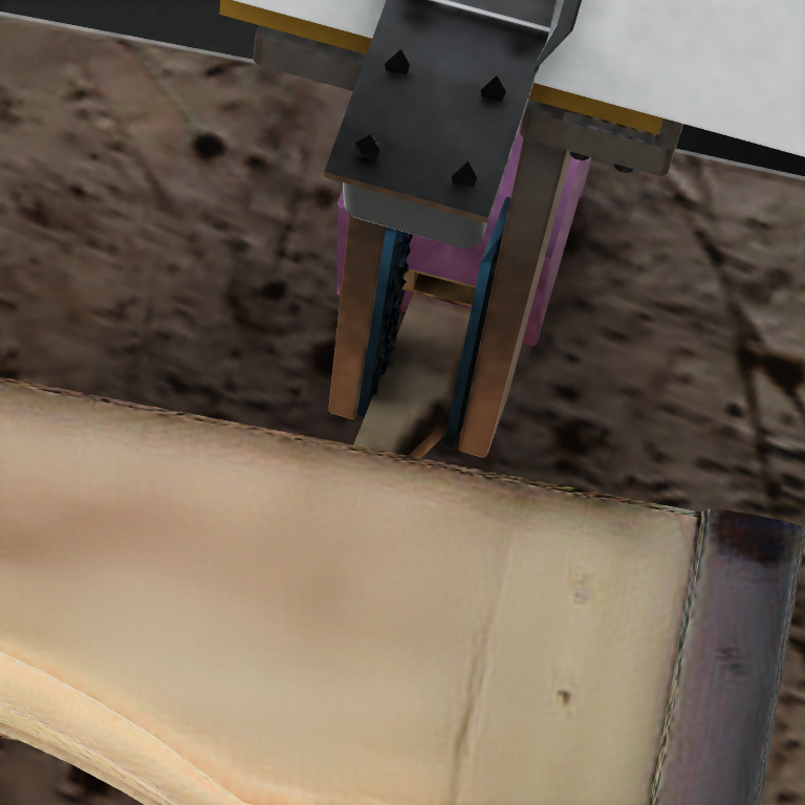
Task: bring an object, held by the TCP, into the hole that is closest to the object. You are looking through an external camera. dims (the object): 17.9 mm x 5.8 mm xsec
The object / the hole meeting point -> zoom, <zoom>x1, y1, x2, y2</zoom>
<zoom>260, 200, 650, 590</zoom>
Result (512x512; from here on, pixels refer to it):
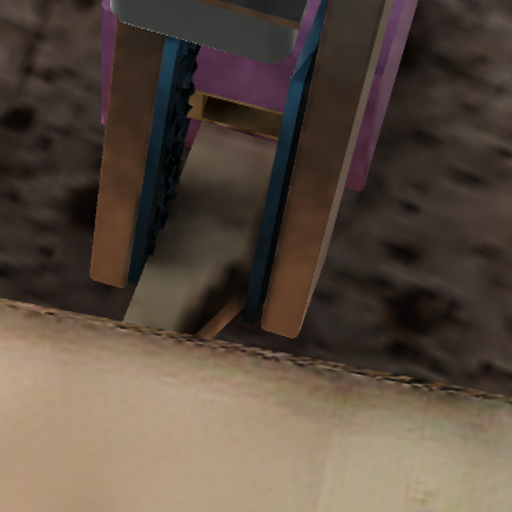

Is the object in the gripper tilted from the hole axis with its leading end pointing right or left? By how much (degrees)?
Right, 3°

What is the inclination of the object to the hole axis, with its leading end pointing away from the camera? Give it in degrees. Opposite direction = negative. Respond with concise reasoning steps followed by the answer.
If it were straight, the object would be seen about 61° from end-on
It's seen about 44° from end-on
Its back end leans 61 - 44 = 17° closer to the camera, so its leading end points farther from the camera
=> 17

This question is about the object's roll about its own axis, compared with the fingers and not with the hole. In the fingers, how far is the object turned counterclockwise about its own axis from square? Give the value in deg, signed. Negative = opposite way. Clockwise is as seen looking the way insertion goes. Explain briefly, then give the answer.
Across its leading end, its midline runs from (199, 133) to (303, 164)
Square in the fingers, that would run from (199, 134) to (303, 163)
So it's rolled about 1° clockwise
=> -1
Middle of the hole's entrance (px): (259, 120)
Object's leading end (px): (251, 148)
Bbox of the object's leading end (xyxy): [197, 120, 306, 176]
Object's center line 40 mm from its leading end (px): (186, 315)
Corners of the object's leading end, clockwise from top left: (202, 120), (306, 151), (300, 176), (197, 145)
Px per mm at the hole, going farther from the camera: 3.0
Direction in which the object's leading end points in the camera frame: [0.27, -0.68, 0.68]
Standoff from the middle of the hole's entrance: 5.1 mm
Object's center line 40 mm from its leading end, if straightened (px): (185, 359)
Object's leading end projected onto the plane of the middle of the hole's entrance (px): (259, 123)
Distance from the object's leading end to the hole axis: 0.7 mm
